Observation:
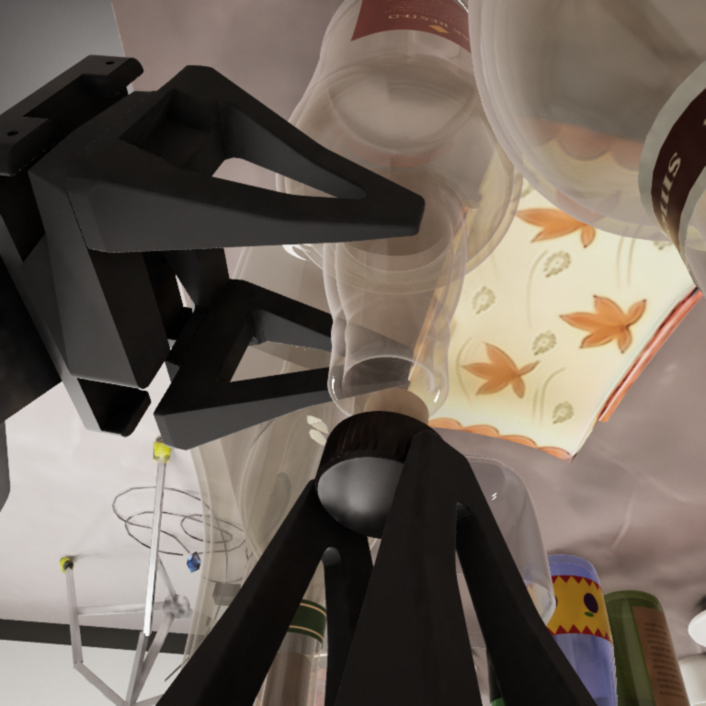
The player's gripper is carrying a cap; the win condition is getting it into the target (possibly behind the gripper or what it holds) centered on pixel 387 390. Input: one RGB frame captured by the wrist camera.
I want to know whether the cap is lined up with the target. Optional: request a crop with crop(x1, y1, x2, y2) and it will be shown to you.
crop(260, 300, 550, 590)
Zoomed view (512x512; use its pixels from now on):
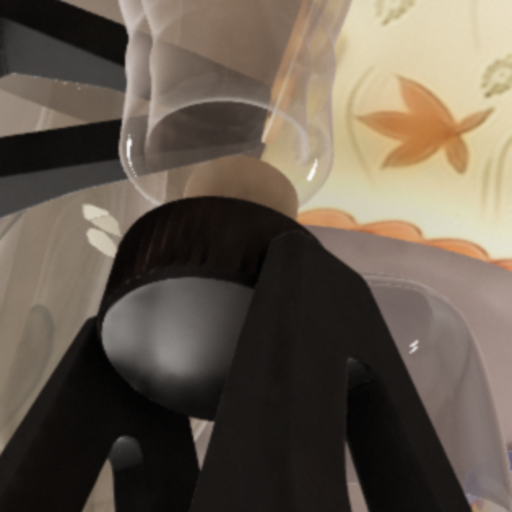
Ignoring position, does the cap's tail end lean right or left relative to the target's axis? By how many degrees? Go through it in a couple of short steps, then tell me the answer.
Leading end at (242, 194)
20 mm back along its center line: (220, 306)
If it were straight, that would be at (238, 318)
The difference has a component of 17.9 px left
At about 8.21 px/mm, that's 17.9 / 8.21 = 2.2 mm
Its tail end leans asin(2.2 / 20) = 6° that way, so its leading end points right
Final answer: Left, 6 deg
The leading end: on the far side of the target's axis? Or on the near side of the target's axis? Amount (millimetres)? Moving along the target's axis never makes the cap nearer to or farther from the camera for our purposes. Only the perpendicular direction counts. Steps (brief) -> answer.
Leading end at (242, 194), target at (225, 160)
Gap along the axis ≈ 6.2 mm
Pushed straight in, it lands at (243, 160)
Its miss has a component of 0.5 px to the near side
Scale that way ≈ 4.79 px/mm
Offset = 0.5 / 4.79 = 0.1 mm
Final answer: Near side, 0.1 mm
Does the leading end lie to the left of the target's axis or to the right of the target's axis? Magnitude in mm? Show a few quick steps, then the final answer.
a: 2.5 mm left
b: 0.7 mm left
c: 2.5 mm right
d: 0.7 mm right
Leading end at (242, 194), target at (225, 160)
Gap along the axis ≈ 6.2 mm
Pushed straight in, it lands at (243, 160)
Its miss has a component of 18.0 px right
Scale that way ≈ 7.18 px/mm
Offset = 18.0 / 7.18 = 2.5 mm
Final answer: c
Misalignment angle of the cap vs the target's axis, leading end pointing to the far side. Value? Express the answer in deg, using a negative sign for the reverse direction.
6
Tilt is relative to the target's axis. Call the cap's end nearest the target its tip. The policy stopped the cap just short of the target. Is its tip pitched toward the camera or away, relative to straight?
Its tip is pitched away from the camera.
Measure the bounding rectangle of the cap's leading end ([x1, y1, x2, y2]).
[187, 151, 299, 234]
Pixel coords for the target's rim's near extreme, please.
(227, 102)
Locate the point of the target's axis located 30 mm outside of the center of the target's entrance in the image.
(216, 344)
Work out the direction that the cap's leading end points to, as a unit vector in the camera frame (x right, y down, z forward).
[0.19, -0.61, 0.77]
